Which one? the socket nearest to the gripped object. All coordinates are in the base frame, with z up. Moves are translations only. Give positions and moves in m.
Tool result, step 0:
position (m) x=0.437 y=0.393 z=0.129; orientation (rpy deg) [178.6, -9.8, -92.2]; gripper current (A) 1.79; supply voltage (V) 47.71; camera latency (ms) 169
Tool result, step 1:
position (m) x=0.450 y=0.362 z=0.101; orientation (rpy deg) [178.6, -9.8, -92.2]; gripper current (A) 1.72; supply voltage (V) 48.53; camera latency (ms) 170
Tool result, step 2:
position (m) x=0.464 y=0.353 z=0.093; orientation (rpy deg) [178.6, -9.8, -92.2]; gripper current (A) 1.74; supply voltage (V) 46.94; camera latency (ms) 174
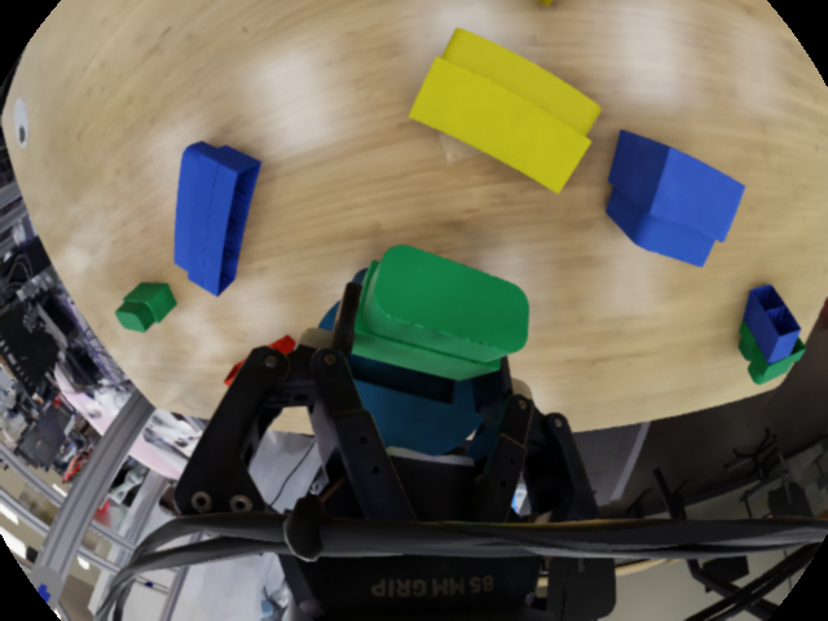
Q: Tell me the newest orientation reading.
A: [178.6, -9.8, -92.2]
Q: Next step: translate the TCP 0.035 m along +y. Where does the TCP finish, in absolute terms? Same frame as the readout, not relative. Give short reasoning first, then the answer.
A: Now at x=0.464 y=0.353 z=0.093
Move by x=0.000 y=0.035 z=0.000
x: 0.464 + 0.000 = 0.464
y: 0.353 + 0.035 = 0.388
z: 0.093 + 0.000 = 0.093
=> x=0.464 y=0.388 z=0.093
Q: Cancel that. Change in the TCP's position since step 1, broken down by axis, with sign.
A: x=0.014 y=-0.009 z=-0.008
